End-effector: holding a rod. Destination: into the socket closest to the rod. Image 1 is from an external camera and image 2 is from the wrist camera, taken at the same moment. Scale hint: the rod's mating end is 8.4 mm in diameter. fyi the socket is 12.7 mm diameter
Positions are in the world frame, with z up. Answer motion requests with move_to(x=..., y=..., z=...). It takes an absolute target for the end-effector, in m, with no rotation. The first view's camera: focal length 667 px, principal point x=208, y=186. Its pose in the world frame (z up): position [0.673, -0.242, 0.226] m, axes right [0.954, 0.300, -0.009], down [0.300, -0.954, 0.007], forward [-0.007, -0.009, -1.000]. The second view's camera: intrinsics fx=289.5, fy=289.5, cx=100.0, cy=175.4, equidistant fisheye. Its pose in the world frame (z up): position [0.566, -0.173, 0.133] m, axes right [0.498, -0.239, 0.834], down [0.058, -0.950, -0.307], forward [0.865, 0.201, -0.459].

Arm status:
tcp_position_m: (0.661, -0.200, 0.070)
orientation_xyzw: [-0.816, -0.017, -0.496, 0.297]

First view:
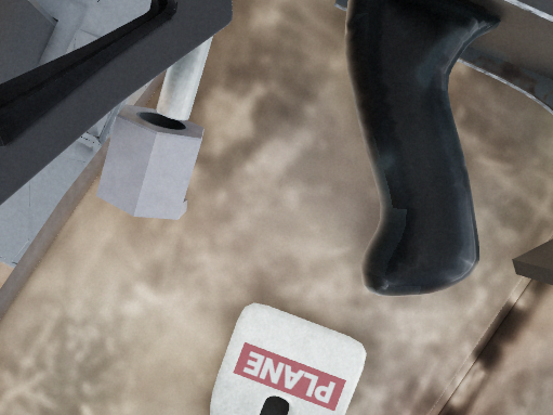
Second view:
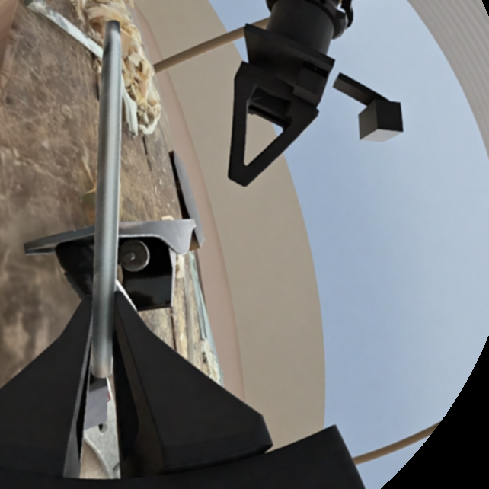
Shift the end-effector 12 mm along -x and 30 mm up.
move_to(x=0.649, y=-0.200, z=0.100)

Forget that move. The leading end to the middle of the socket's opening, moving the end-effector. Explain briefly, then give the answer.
Now at (0.661, -0.200, 0.070)
Move by (-0.003, -0.001, -0.009)
x: 0.661 - 0.003 = 0.658
y: -0.200 - 0.001 = -0.201
z: 0.070 - 0.009 = 0.061
=> move_to(x=0.658, y=-0.201, z=0.061)
